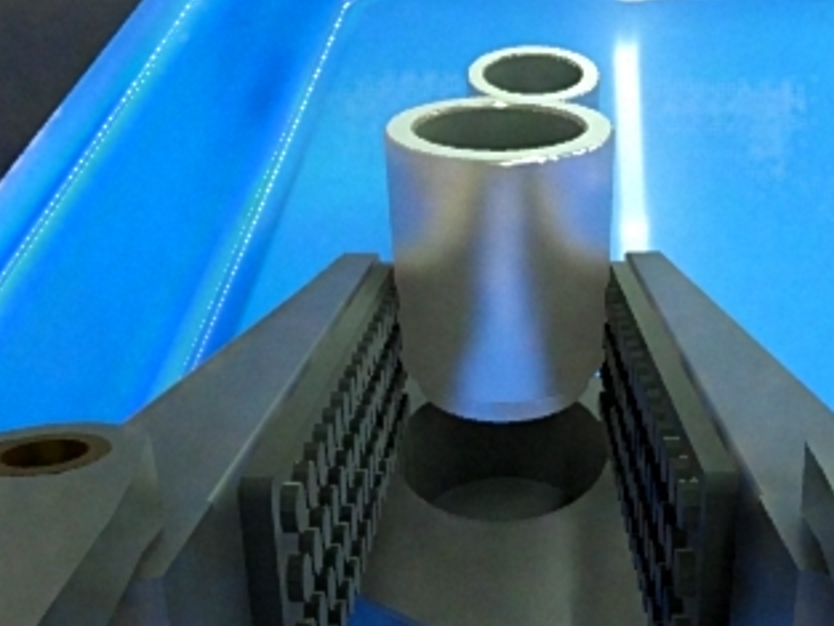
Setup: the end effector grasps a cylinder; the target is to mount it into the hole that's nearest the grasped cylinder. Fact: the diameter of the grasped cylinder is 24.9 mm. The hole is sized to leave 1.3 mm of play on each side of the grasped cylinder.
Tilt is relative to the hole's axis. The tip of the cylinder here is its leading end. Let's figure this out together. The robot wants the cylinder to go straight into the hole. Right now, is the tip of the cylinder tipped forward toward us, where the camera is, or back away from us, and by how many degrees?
Forward toward us, 10 degrees.
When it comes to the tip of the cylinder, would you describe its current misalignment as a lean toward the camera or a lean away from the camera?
Toward
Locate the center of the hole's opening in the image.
(501,446)
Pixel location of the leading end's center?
(503,380)
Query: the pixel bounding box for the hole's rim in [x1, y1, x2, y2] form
[395, 380, 607, 521]
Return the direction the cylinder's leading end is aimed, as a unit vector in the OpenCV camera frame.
[0.00, 0.83, 0.55]
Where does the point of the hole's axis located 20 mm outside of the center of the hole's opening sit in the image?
(498,318)
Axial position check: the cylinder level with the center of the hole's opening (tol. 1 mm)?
no
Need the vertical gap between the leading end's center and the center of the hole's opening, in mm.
10.4 mm
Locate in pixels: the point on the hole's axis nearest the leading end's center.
(500,383)
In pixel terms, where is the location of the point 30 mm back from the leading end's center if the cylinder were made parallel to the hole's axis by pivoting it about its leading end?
(498,154)
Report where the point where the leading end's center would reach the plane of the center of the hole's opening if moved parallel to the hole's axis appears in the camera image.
(505,442)
